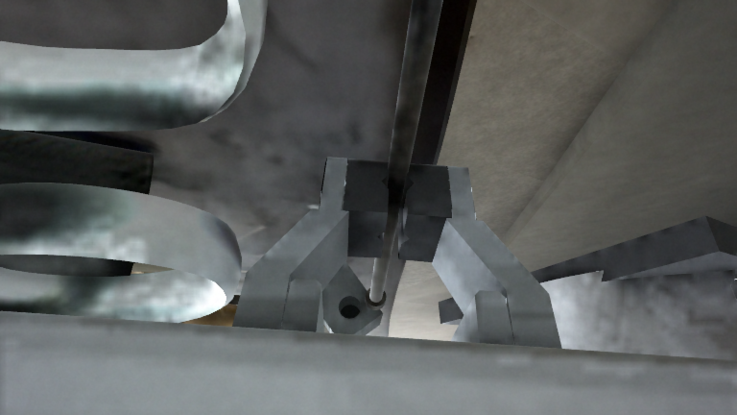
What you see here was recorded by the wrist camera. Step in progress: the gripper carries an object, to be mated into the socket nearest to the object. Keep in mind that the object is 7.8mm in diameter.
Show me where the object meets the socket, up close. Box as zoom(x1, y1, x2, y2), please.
zoom(310, 230, 450, 370)
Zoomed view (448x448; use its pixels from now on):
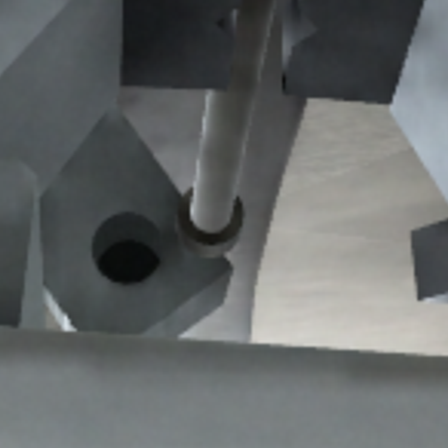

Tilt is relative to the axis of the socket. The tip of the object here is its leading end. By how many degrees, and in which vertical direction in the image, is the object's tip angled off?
8° down

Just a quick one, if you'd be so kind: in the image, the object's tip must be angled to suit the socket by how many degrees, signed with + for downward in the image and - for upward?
-8°
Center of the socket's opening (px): (127, 247)
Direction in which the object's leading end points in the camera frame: [-0.05, 0.54, 0.84]
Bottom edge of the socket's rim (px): (126, 284)

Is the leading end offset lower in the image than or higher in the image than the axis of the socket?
Higher

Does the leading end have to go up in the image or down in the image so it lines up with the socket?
Down
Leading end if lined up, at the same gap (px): (126, 241)

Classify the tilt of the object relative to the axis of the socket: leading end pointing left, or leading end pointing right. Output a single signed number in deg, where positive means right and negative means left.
-1
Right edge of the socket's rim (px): (163, 248)
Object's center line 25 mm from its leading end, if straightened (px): (218, 172)
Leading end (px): (208, 226)
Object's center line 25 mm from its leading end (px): (223, 139)
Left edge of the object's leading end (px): (175, 225)
